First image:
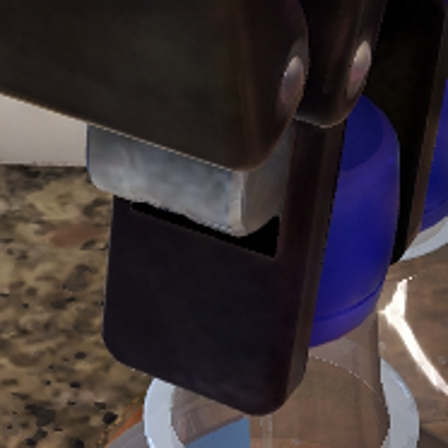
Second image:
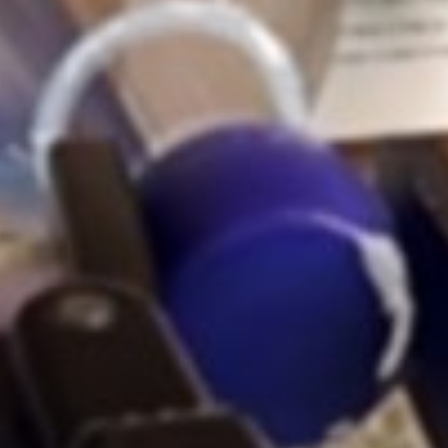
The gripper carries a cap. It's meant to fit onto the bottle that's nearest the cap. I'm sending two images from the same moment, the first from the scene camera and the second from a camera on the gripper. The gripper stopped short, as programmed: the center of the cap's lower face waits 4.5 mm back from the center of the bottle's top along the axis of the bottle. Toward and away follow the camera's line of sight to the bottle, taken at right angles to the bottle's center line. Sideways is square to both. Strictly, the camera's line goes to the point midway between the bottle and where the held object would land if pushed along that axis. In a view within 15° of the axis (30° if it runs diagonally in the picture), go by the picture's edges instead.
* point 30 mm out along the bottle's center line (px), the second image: (308, 361)
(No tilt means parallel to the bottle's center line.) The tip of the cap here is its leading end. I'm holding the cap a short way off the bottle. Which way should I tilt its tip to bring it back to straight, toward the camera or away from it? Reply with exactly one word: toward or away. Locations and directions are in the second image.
toward
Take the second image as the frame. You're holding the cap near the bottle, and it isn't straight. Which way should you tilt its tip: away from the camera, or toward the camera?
toward
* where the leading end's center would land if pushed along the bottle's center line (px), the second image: (228, 224)
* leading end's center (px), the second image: (241, 245)
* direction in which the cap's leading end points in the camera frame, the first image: [0.02, 0.86, 0.52]
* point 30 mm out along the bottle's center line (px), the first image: (269, 94)
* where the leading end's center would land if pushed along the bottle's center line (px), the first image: (250, 305)
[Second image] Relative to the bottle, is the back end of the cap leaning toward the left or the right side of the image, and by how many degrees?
Toward the left side, 3 degrees
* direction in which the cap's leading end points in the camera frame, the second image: [-0.04, -0.38, 0.93]
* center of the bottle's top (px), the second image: (216, 206)
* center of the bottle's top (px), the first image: (275, 302)
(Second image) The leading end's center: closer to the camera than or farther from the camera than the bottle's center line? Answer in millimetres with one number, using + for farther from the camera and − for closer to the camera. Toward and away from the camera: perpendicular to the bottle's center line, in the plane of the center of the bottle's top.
3
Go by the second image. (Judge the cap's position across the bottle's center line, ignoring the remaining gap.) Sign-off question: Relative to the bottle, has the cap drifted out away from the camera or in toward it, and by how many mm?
Out away from the camera, 3 mm
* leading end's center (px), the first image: (249, 275)
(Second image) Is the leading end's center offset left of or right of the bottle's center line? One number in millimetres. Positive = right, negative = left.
0
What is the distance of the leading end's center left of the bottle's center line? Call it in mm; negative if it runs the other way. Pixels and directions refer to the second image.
0
